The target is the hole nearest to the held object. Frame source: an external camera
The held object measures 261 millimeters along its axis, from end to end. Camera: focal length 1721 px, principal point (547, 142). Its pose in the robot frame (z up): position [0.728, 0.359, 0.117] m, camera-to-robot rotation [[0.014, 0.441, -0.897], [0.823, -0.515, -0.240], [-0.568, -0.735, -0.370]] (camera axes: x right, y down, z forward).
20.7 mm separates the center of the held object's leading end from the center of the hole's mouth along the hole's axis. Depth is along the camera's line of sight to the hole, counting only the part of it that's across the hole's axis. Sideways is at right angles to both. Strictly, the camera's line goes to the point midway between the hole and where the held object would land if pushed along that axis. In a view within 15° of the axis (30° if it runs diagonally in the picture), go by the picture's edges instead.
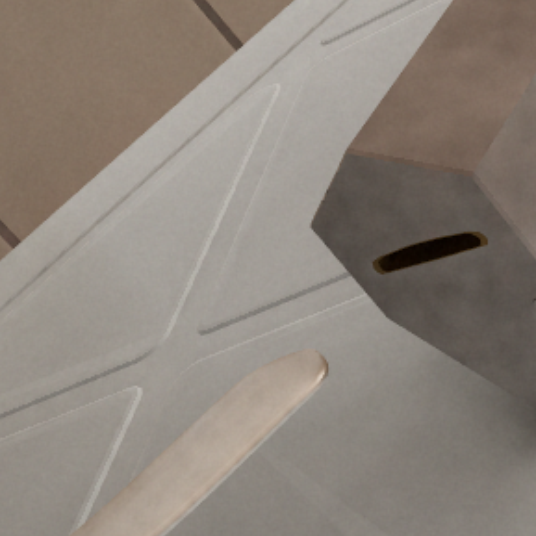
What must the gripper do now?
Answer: Tilt the held object's back end 14.3° right and 8.3° toward the camera, pivoting on its leading end. Shift the held object 5 mm right. Then guide it straight in.

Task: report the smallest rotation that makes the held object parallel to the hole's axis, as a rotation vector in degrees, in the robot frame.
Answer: [4, 8, 14]

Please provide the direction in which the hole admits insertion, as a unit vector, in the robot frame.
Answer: [-0.88, 0.47, 0.00]

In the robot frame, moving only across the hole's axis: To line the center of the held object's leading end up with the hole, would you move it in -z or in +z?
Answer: -z

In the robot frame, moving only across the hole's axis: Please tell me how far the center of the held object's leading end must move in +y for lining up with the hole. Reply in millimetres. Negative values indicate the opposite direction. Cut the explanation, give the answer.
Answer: 2

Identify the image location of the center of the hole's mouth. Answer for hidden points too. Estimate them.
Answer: (426, 251)

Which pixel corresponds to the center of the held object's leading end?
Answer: (313, 353)

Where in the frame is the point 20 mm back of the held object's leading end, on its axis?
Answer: (184, 468)

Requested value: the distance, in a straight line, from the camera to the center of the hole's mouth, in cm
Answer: 21.1 cm
